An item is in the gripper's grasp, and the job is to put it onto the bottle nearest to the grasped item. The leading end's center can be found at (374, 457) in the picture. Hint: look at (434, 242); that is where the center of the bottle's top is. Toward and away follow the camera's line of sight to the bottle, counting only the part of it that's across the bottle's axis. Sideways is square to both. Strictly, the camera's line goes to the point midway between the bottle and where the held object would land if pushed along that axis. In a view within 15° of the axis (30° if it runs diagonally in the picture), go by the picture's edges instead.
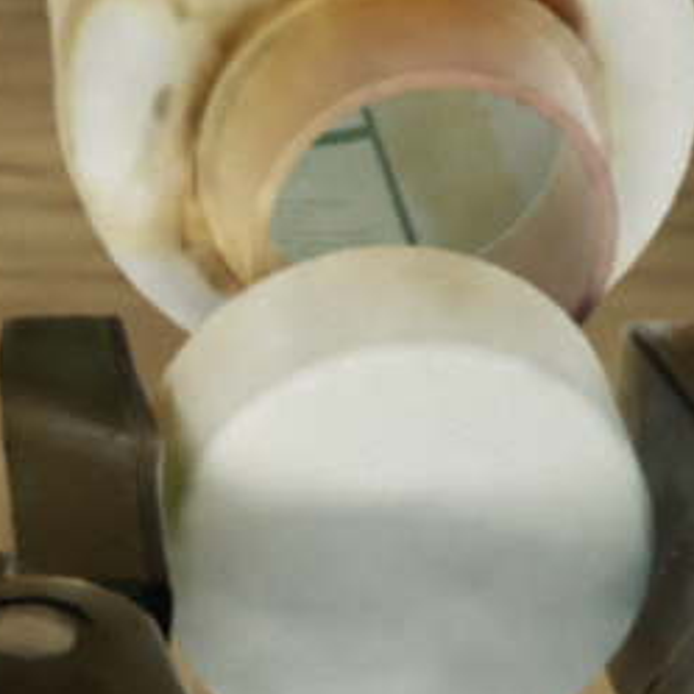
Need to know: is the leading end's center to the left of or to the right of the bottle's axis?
left

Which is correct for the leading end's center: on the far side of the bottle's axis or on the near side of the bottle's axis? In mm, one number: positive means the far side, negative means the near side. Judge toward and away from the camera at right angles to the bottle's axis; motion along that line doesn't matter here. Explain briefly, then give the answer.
Leading end at (374, 457), bottle at (434, 242)
Gap along the axis ≈ 13.2 mm
Pushed straight on, it lands at (343, 348)
Its miss has a component of 73.8 px to the far side
Scale that way ≈ 14.75 px/mm
Offset = 73.8 / 14.75 = 5.0 mm
Answer: 5.0

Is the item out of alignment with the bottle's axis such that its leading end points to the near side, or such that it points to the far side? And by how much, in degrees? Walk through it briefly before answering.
If it were straight, the item would be seen about 31° from end-on
It's seen about 32° from end-on
Its tail end leans 32 - 31 = 1° to the far side, so its leading end points to the near side
Answer: 1° to the near side

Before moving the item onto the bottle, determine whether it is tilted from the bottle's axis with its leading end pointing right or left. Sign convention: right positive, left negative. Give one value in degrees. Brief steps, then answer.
Leading end at (374, 457)
10 mm back along its center line: (405, 551)
If it were straight, that would be at (401, 550)
The difference has a component of 3.5 px right
At about 18.88 px/mm, that's 3.5 / 18.88 = 0.2 mm
Its tail end leans asin(0.2 / 10) = 1° that way, so its leading end points left
Answer: -1

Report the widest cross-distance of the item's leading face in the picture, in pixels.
482

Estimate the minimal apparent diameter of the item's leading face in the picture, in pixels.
410

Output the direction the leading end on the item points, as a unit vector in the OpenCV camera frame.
[-0.01, -0.42, 0.91]
